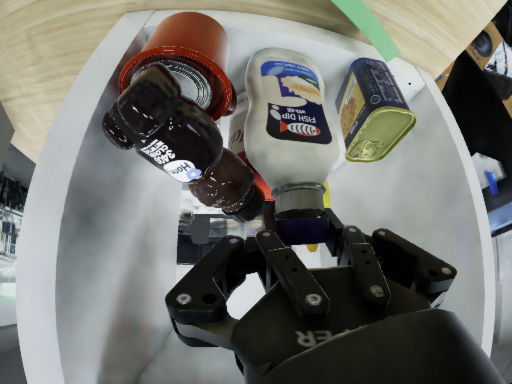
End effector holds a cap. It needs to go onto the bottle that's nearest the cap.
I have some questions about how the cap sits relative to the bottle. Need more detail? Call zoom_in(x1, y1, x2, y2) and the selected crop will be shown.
zoom_in(250, 160, 360, 270)
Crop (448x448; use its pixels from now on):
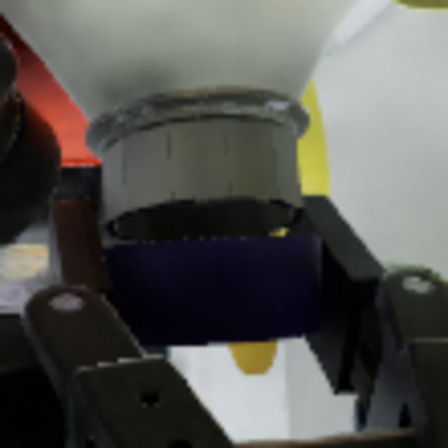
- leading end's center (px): x=203, y=242
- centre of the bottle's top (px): x=204, y=224
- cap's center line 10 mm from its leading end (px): x=205, y=299
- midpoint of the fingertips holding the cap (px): x=187, y=242
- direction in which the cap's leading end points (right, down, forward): [-0.02, -0.98, 0.18]
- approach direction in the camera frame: [-0.01, -0.94, 0.34]
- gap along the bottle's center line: 3.1 mm
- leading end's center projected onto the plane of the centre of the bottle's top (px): x=202, y=225

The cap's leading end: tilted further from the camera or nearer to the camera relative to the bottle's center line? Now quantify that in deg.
9° nearer

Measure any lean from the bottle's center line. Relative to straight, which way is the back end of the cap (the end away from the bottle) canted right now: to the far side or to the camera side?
Far side

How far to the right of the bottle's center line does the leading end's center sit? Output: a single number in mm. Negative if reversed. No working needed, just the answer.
-0.3

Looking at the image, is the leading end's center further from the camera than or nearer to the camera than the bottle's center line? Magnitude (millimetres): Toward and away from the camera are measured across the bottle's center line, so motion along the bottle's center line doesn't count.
Hard to tell from this view: somewhere between 3.0 mm nearer and 10.0 mm further. A closer look or another angle would help.
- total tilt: 9°
